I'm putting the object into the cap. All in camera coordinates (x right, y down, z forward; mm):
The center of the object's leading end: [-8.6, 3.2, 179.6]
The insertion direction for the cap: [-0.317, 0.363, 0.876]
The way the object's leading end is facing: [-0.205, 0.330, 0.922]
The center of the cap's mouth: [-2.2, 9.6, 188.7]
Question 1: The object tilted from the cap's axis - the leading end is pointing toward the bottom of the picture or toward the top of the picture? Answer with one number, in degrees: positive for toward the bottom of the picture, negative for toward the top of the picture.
-3
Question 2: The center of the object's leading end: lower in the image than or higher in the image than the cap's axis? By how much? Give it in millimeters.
2.4 mm higher
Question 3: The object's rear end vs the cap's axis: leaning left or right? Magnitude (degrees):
7 deg left
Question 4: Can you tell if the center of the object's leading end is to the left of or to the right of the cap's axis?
left
